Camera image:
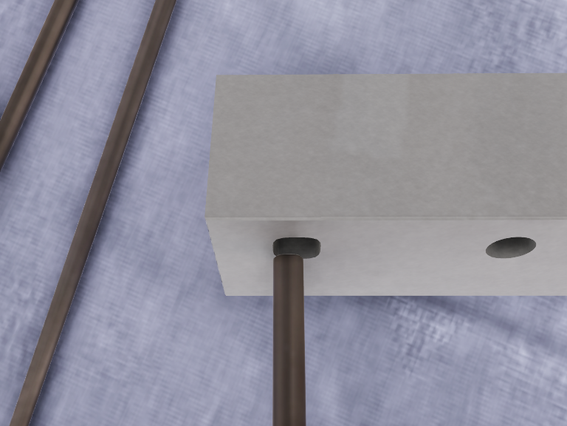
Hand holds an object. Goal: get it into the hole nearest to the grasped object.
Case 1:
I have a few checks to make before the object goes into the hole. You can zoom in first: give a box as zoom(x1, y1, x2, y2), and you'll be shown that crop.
zoom(170, 220, 340, 390)
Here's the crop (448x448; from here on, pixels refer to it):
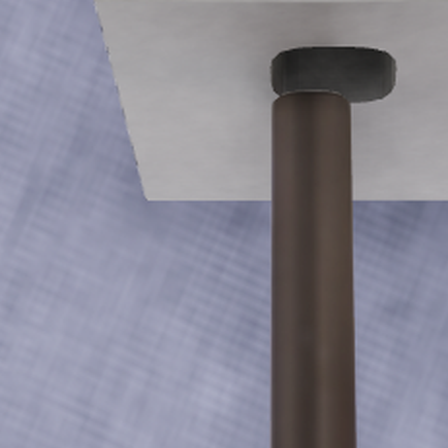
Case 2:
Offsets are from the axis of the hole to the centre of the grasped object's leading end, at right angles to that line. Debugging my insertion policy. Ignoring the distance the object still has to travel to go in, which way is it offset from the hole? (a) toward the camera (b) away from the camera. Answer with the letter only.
b
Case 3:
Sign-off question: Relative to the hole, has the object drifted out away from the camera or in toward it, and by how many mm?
Out away from the camera, 1.9 mm
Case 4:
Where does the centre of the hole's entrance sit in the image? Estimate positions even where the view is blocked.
(333, 75)
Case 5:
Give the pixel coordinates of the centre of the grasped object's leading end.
(311, 101)
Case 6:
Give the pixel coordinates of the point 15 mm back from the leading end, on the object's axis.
(312, 289)
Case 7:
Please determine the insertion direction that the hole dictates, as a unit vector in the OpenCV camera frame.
[0.00, -0.87, 0.50]
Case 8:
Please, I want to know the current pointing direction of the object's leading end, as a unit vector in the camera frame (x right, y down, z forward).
[0.00, -0.90, 0.43]
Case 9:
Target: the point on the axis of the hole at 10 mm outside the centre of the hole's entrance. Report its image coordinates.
(334, 195)
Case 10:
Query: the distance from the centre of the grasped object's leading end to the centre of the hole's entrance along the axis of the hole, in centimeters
0.13
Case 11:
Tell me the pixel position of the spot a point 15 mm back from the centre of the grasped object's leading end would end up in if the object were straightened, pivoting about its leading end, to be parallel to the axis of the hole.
(310, 284)
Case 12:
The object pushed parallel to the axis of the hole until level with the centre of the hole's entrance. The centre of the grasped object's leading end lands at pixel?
(311, 86)
